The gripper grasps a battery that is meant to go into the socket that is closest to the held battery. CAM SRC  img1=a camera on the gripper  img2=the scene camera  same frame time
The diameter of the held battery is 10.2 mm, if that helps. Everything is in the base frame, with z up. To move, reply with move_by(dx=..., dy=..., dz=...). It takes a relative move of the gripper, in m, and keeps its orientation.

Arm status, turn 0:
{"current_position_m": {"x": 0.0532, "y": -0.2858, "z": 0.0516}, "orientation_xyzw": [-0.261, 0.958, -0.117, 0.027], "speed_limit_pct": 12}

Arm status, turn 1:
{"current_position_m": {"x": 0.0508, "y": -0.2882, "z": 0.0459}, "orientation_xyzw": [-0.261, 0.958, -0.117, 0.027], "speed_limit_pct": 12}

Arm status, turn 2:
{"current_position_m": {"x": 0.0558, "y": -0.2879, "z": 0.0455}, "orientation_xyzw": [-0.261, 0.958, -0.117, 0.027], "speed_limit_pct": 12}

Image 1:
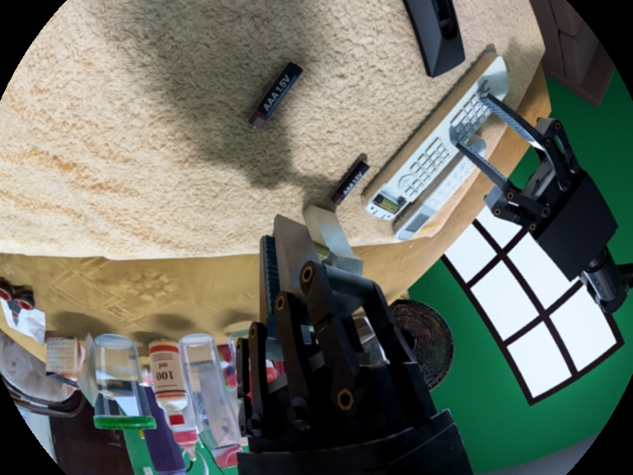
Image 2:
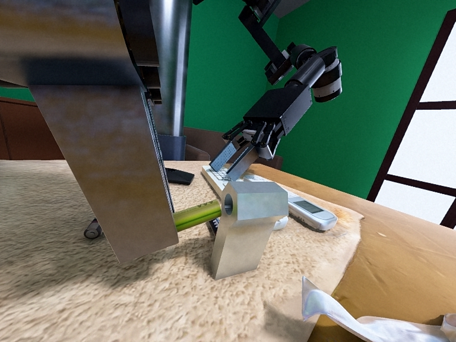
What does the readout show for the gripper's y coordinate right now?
-0.2879

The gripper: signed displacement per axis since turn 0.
{"x": 0.0026, "y": -0.0021, "z": -0.0061}

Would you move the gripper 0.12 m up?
move_by(dx=0.0000, dy=0.0000, dz=0.1200)
